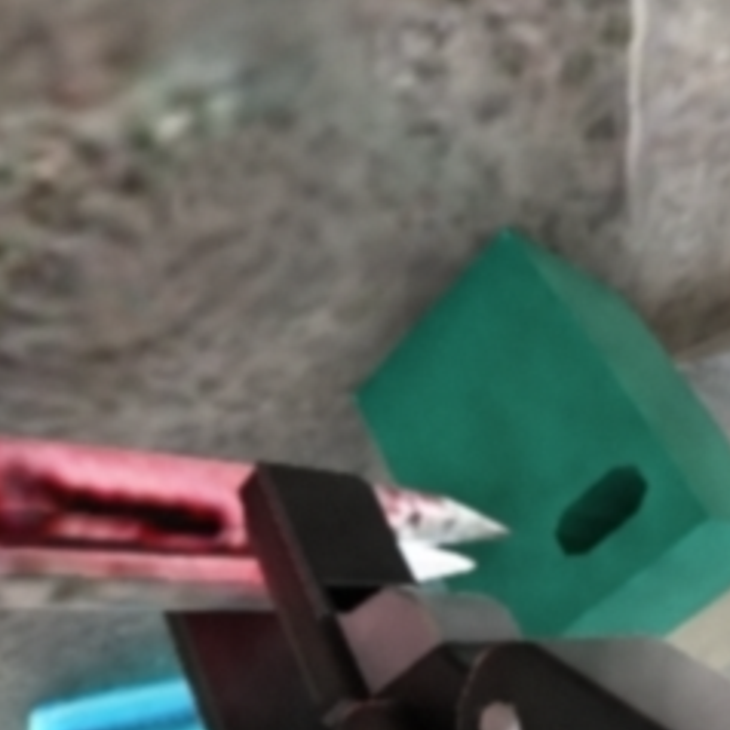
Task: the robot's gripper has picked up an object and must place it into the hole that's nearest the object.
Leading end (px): [491, 549]
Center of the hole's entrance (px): [599, 511]
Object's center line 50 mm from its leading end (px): [298, 533]
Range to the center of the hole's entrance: 16.0 cm
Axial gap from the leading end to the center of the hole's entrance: 3.4 mm
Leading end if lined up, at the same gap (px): [590, 509]
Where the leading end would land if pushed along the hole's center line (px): [501, 550]
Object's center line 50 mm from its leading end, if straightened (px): [297, 529]
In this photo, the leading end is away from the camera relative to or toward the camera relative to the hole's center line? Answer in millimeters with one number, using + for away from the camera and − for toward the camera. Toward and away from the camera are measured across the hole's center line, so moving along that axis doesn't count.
21.7
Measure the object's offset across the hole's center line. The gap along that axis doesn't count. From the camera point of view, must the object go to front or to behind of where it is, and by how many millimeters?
To front, 21.7 mm
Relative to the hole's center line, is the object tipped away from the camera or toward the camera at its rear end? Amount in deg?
0 degrees
